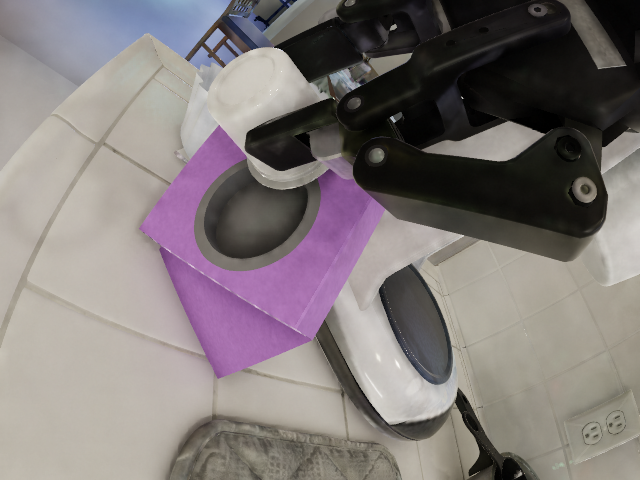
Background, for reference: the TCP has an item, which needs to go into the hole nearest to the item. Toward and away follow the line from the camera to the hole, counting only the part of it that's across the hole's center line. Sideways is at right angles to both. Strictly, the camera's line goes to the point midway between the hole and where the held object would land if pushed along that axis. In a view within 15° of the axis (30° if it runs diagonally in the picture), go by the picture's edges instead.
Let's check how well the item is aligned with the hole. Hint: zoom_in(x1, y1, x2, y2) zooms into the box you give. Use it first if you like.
zoom_in(100, 0, 430, 330)
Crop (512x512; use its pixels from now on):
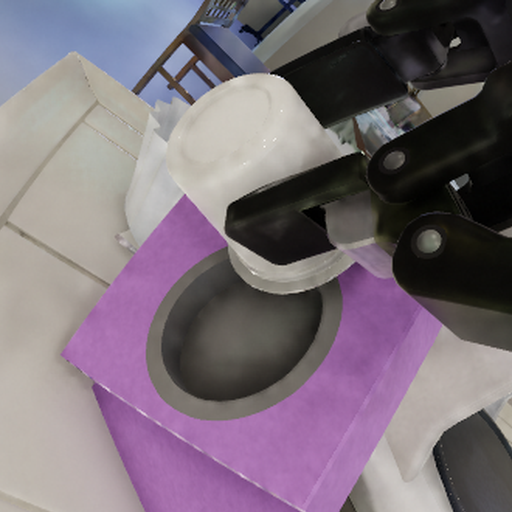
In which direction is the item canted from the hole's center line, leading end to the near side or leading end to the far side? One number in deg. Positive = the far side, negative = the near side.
+5
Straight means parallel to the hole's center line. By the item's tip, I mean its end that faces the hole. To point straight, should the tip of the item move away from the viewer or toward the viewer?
toward
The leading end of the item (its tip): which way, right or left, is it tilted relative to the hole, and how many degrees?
Right, 10°
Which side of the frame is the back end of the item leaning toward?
Left
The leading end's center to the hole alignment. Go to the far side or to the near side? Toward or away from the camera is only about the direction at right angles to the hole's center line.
near side
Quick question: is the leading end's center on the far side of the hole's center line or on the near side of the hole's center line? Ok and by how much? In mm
far side, 16.9 mm
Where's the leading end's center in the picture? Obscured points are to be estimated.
[301, 219]
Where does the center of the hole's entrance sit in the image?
[237, 320]
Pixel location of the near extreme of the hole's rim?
[269, 387]
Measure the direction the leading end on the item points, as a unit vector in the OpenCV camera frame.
[0.35, 0.29, 0.89]
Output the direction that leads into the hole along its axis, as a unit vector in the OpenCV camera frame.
[0.24, 0.45, 0.86]
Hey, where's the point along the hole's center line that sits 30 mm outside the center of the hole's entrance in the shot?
[188, 254]
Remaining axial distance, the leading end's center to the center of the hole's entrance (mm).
5.8 mm
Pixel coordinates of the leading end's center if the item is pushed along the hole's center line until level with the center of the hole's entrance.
[307, 232]
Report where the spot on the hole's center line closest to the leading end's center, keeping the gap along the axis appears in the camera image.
[228, 309]
